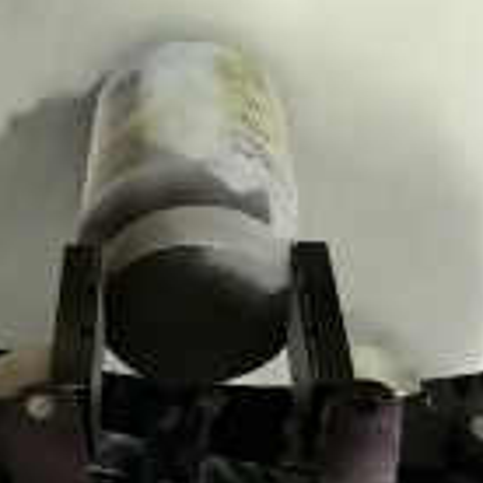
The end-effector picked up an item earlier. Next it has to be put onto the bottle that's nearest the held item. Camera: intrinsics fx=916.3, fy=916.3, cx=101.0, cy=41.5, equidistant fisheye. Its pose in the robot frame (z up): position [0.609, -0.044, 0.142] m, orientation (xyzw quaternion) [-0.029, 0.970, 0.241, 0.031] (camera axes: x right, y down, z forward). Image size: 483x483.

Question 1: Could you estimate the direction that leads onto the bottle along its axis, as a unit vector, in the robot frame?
[0.00, 0.00, -1.00]
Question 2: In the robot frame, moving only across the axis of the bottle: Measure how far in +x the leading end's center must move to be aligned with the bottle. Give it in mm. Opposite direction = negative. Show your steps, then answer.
Move right ≈ -1.5 mm, along [-0.99, -0.11, 0.00]
Move away from the camera ≈ 22.1 mm, along [-0.11, 0.99, 0.00]
x: -1.5 × -0.99 + 22.1 × -0.11 = -0.9 mm
So: -0.9
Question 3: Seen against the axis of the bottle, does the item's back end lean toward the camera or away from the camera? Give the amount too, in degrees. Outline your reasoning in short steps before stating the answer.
If it were straight, the item would be seen about 43° from end-on
It's seen about 43° from end-on
Its back end leans 43 - 43 = 0°
So: 0°
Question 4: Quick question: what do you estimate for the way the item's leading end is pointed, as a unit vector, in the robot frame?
[0.01, 0.00, -1.00]
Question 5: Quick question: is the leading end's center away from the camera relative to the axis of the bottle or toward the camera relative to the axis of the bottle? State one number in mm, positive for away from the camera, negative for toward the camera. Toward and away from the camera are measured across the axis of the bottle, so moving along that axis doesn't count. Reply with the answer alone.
-22.1
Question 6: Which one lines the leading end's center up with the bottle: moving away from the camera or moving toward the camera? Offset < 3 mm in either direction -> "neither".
away
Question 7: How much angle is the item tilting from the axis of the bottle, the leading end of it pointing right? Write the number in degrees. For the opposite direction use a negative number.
-1
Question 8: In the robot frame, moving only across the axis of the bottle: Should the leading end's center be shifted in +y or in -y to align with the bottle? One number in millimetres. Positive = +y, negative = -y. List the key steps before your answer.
Move right ≈ -1.5 mm, along [-0.99, -0.11, 0.00]
Move away from the camera ≈ 22.1 mm, along [-0.11, 0.99, 0.00]
y: -1.5 × -0.11 + 22.1 × 0.99 = 22.0 mm
So: 22.0
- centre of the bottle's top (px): [189, 337]
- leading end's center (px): [196, 281]
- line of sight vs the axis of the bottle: 46°
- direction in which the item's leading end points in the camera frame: [0.06, -0.47, 0.88]
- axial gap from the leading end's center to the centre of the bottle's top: 5.3 mm
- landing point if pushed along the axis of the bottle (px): [196, 264]
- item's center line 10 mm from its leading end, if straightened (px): [196, 316]
